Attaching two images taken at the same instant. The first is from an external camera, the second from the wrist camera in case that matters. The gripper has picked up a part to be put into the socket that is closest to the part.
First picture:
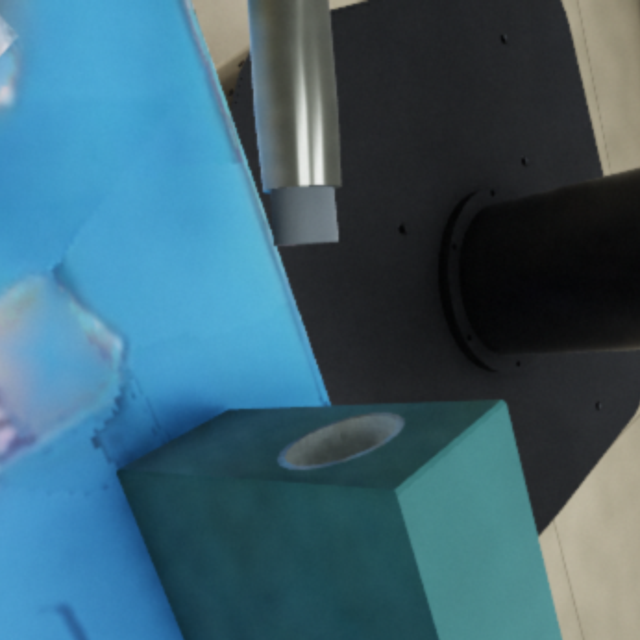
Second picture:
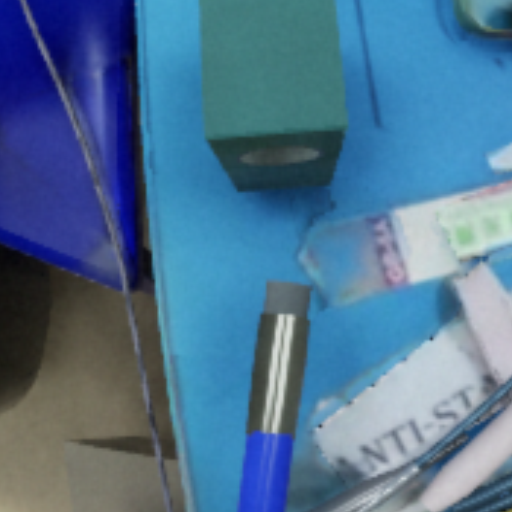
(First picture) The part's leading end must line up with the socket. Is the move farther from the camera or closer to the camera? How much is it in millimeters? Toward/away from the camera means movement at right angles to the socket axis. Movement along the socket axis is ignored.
3.0 mm farther

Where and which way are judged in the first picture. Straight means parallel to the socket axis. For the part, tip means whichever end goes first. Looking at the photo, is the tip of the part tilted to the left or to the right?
To the left.

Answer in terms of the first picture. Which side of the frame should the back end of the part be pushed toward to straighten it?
Left

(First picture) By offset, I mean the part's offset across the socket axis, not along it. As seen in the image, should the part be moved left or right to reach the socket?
Left
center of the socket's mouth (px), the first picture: (340, 439)
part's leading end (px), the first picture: (306, 243)
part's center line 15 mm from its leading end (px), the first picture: (296, 105)
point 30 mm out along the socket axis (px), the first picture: (269, 207)
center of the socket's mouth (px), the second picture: (280, 156)
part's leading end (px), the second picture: (289, 284)
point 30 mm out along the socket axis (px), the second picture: (291, 311)
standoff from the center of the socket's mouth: 24.8 mm
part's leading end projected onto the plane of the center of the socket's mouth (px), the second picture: (279, 151)
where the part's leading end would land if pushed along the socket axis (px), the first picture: (365, 439)

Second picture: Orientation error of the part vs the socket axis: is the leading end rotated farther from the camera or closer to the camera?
farther

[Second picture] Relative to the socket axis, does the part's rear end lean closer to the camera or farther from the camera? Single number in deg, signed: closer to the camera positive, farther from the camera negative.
+7
